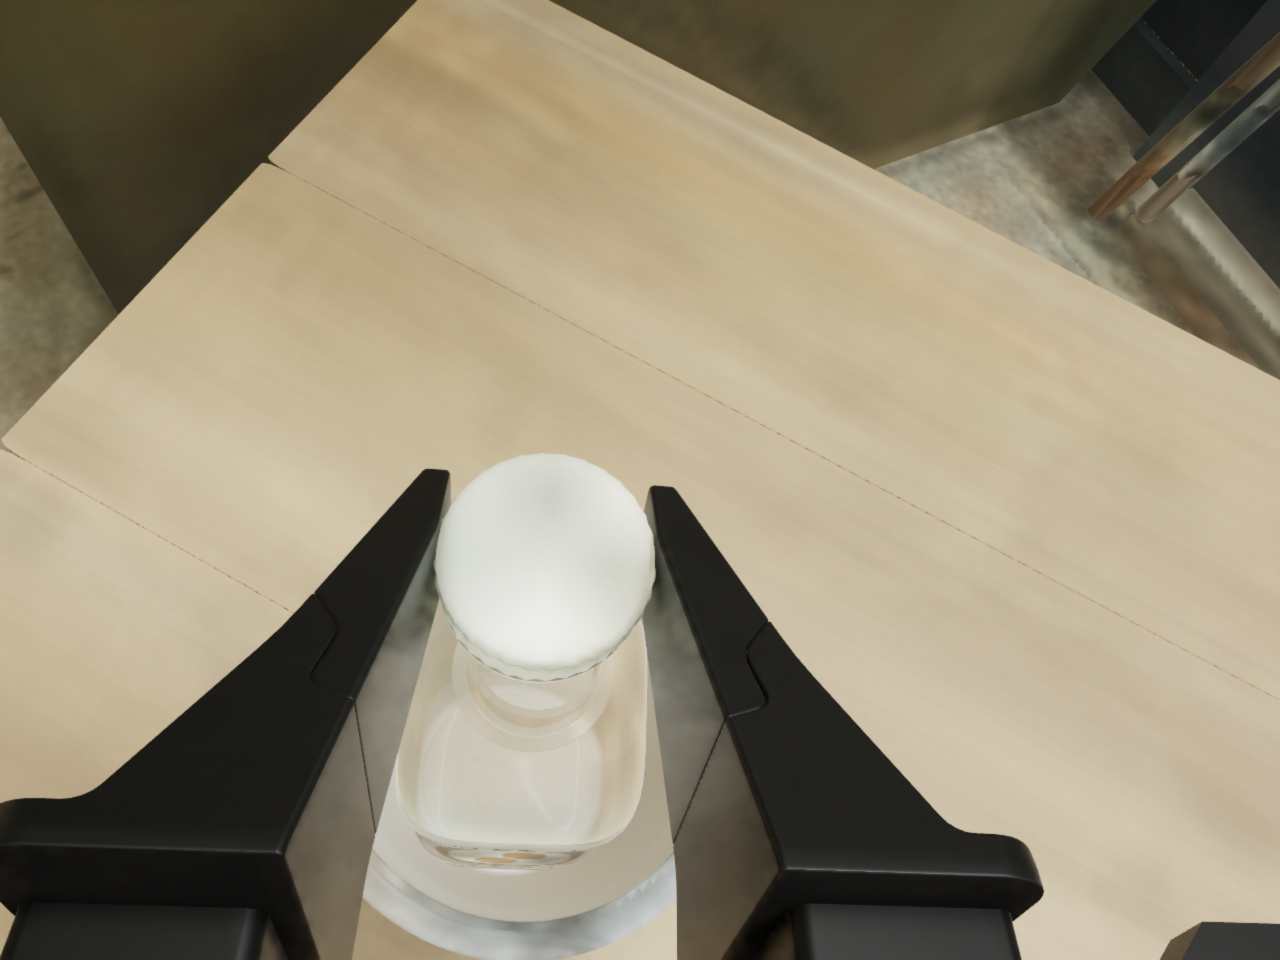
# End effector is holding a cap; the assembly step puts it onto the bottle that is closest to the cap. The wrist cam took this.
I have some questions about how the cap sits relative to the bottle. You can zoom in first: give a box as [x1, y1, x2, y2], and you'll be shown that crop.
[300, 430, 720, 850]
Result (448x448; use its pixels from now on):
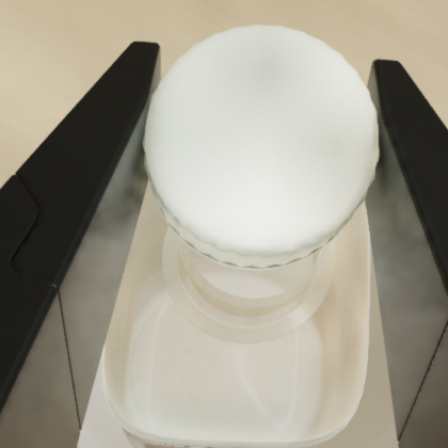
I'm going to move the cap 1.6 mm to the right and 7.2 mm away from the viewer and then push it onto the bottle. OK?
Not yet. That move goes the wrong way. Tilt the cap's top 7 deg away from the viewer, pivoting on its bottom. Shift the cap 1.6 mm to the right and 7.2 mm toward the viewer. Then slide it straight on.
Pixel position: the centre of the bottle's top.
[255, 228]
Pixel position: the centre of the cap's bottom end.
[258, 161]
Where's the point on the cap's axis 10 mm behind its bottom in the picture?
[260, 148]
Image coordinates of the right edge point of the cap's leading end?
[362, 182]
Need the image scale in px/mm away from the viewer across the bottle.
6.2
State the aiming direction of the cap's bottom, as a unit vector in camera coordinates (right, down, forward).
[-0.13, 0.28, 0.95]
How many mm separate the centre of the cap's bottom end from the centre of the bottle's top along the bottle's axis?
Unclear from nearly end-on: about 5 to 23 mm. A look from the side would settle it.
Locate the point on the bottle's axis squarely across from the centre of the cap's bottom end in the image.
[259, 209]
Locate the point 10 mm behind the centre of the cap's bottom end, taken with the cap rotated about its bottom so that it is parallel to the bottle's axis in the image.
[262, 140]
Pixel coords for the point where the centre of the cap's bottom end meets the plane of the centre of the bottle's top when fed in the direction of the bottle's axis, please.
[253, 183]
